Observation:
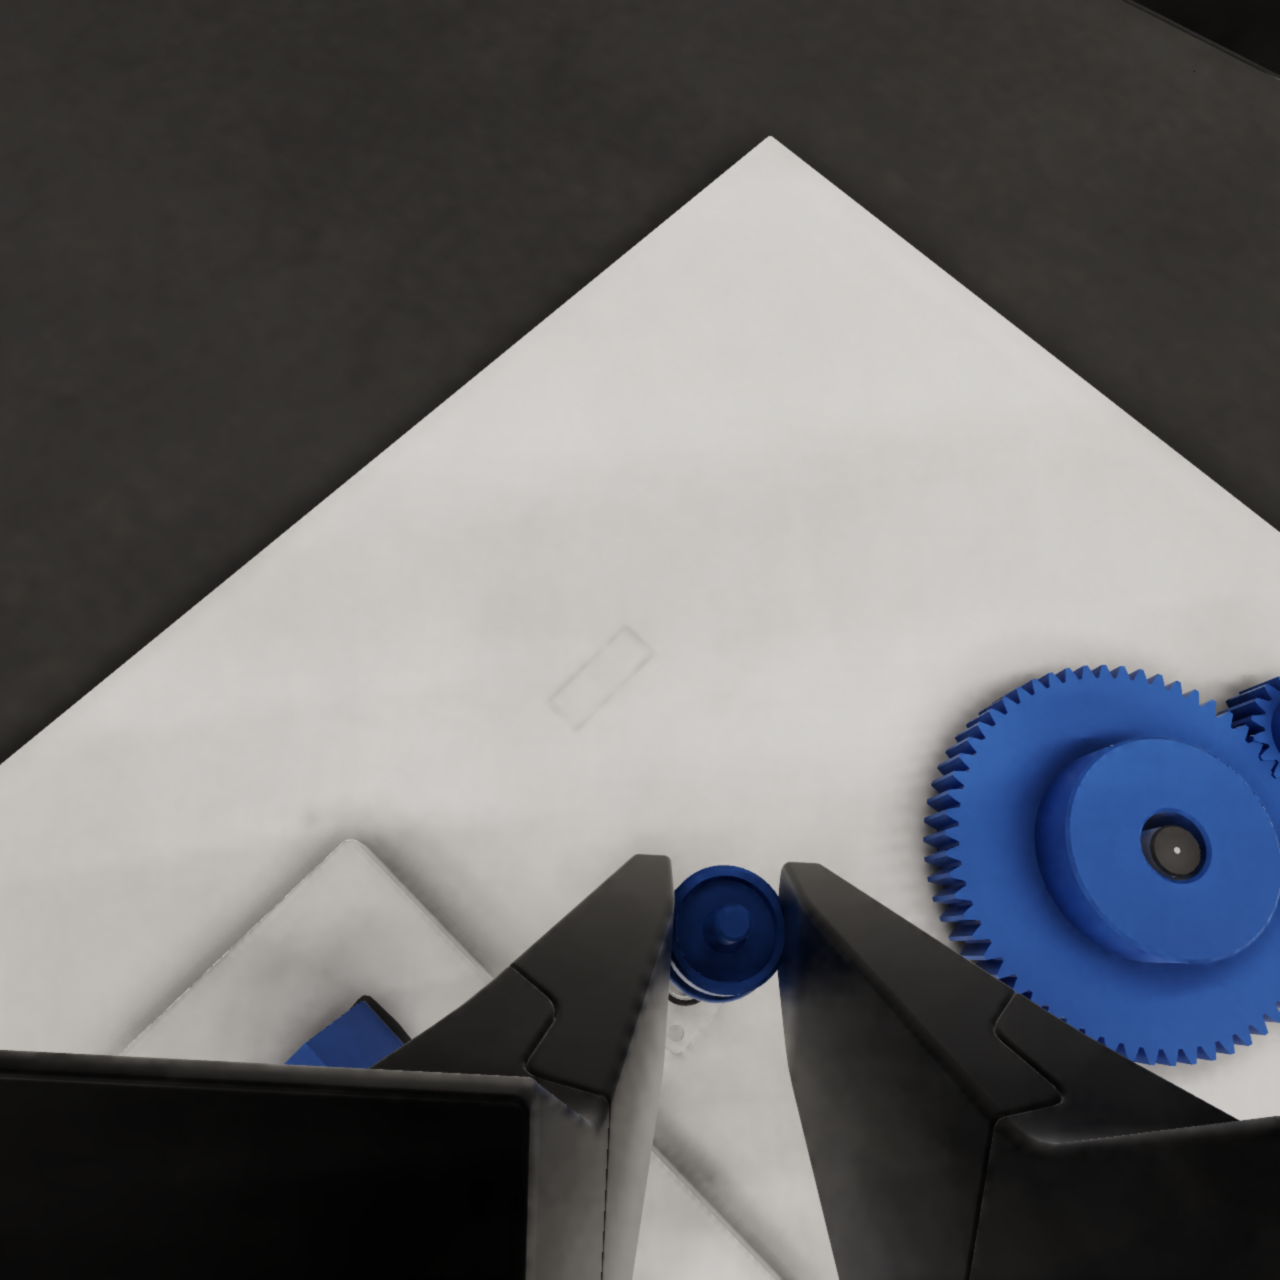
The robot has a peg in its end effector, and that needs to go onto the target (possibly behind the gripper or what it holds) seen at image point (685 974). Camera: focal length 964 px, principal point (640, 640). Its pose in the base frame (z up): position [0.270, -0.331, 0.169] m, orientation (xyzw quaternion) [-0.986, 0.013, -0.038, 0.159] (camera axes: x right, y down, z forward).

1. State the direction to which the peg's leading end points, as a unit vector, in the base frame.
[0.05, -0.06, -1.00]
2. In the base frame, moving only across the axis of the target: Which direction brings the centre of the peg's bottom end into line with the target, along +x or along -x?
-x
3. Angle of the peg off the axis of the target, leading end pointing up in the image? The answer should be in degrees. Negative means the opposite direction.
-3
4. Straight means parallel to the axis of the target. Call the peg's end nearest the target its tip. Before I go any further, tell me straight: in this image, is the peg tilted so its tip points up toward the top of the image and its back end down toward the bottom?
No
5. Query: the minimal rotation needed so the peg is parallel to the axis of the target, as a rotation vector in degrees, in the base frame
[3, 3, 0]
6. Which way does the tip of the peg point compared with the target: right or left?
Right
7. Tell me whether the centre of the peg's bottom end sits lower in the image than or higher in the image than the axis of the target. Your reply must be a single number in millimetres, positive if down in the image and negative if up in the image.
-4.3
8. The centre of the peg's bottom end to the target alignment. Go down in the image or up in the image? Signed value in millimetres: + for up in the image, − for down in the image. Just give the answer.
-4.3
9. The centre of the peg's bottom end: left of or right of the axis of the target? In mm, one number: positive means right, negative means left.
0.6
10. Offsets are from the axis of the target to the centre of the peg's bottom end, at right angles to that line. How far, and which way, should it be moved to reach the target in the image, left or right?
0.6 mm left
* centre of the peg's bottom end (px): (714, 939)
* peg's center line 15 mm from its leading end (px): (726, 928)
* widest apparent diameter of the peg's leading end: 126 px
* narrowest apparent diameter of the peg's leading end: 118 px
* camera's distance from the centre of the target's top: 14.5 cm
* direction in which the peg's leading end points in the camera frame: [-0.02, 0.37, 0.93]
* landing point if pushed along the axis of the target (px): (689, 942)
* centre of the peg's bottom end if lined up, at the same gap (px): (709, 977)
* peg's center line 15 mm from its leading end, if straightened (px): (734, 936)
